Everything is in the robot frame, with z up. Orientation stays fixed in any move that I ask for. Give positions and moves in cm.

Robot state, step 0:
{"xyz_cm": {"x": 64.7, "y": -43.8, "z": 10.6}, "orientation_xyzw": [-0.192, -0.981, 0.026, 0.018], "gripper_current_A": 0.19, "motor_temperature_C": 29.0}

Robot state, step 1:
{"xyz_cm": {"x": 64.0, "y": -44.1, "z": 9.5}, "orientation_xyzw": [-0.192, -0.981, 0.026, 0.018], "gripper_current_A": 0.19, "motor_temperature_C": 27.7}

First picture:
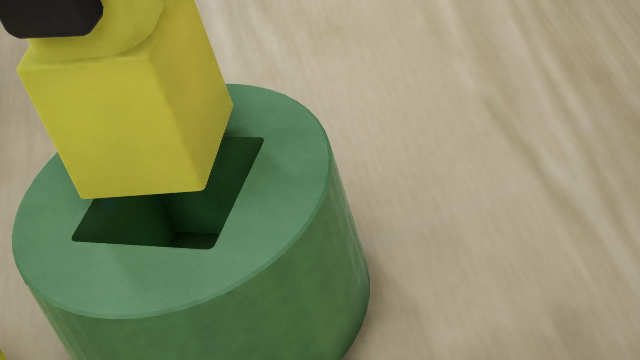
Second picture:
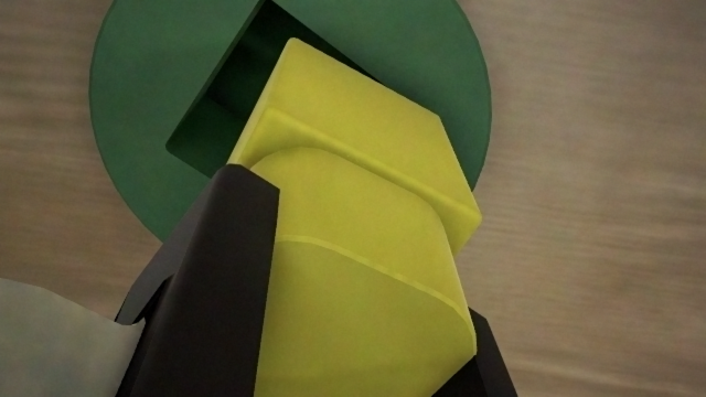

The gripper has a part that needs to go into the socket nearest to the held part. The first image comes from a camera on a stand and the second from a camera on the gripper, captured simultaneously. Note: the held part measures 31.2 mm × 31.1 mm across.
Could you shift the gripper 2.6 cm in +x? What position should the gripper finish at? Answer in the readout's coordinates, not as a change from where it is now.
{"x": 66.6, "y": -44.1, "z": 9.5}

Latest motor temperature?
27.7 C

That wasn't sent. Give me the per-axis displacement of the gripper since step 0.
{"x": -0.7, "y": -0.3, "z": -1.1}

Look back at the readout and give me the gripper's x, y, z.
{"x": 64.0, "y": -44.1, "z": 9.5}
